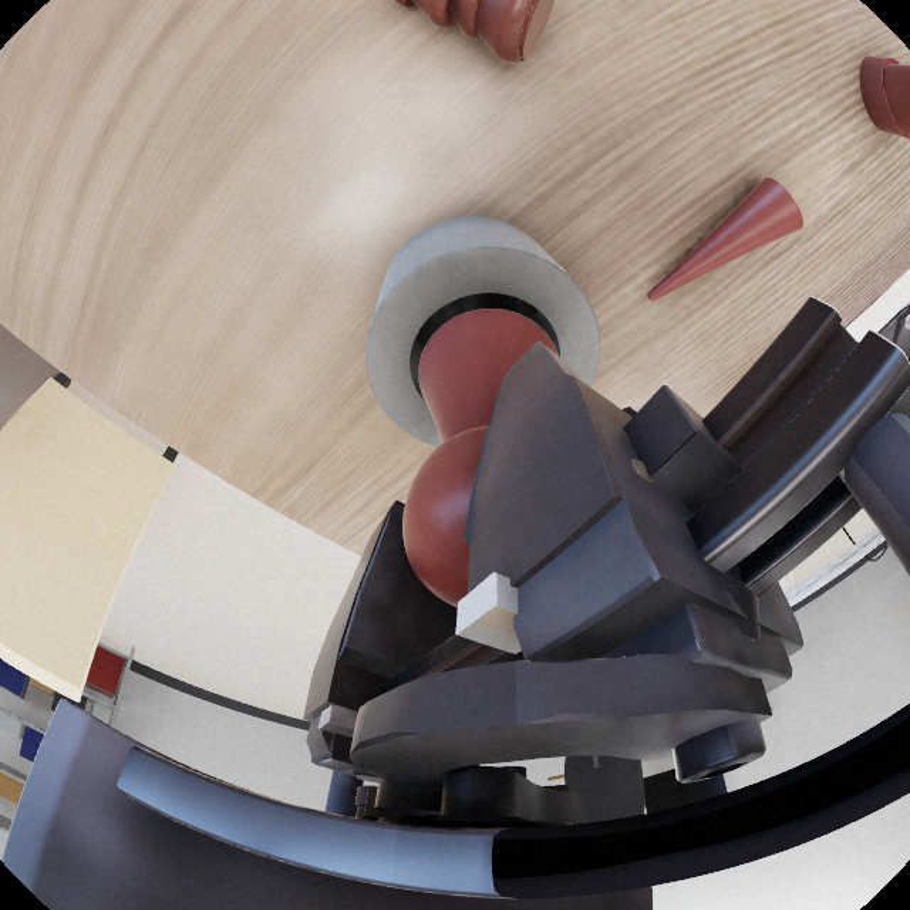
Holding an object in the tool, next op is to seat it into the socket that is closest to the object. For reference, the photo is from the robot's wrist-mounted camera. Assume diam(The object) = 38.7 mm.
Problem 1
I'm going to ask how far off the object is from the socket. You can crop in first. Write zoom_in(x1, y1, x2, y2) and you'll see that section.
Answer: zoom_in(360, 210, 650, 500)
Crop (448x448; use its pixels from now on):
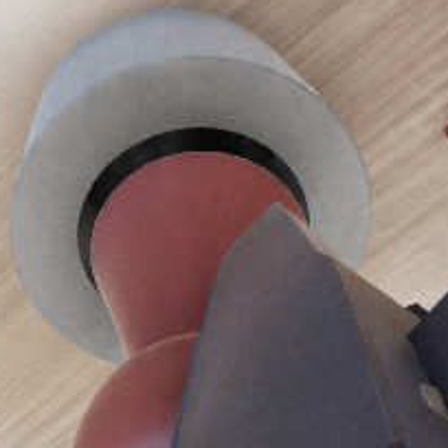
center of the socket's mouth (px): [195, 238]
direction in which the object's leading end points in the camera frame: [0.02, -0.63, 0.78]
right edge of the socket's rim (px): [309, 213]
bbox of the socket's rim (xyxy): [77, 127, 309, 330]
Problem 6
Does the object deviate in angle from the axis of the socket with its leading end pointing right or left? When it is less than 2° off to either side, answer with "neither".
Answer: right
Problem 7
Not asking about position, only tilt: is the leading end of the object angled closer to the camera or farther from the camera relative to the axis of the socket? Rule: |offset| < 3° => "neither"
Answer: farther
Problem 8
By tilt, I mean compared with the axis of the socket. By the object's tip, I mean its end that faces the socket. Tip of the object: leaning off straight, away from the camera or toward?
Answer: Away
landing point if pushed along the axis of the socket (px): [197, 239]
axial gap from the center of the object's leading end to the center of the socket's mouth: 4.1 mm
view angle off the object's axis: 28°
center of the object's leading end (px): [200, 250]
